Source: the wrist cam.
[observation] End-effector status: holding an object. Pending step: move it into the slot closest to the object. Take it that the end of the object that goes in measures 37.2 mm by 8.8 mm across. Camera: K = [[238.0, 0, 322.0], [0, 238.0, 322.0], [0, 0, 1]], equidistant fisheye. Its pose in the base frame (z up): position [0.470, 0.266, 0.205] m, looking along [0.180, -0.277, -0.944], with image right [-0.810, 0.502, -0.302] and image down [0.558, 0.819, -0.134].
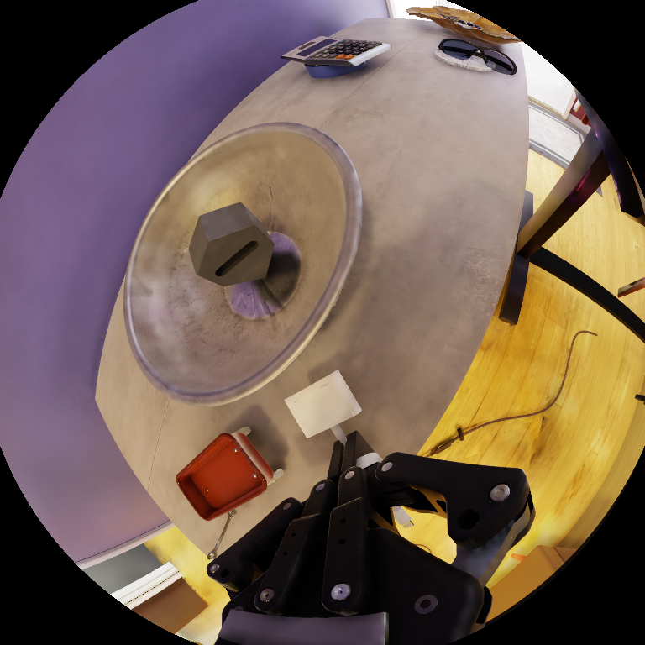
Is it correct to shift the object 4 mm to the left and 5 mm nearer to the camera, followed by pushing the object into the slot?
Not yet. Swing the object's rear end 5 deg nearer to the camera, pivoting on its leading end. Then make that move, and guide it straight in.
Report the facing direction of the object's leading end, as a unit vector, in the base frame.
[-0.03, -1.00, 0.08]
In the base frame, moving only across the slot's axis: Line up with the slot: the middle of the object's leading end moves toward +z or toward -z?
+z
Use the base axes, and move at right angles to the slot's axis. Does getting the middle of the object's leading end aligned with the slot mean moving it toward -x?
No
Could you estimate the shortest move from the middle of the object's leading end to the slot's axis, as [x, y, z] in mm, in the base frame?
[2.0, 0.0, 6.4]
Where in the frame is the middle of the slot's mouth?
[236, 259]
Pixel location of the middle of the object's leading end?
[310, 385]
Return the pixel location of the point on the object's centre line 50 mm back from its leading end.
[353, 456]
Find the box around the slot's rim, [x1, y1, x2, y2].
[215, 240, 258, 276]
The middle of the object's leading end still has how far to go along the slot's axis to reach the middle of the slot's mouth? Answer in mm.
97 mm
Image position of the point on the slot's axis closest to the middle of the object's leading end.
[303, 388]
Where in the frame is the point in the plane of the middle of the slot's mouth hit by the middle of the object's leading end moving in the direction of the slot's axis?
[243, 260]
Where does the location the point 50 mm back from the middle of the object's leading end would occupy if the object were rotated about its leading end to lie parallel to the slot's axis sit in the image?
[354, 459]
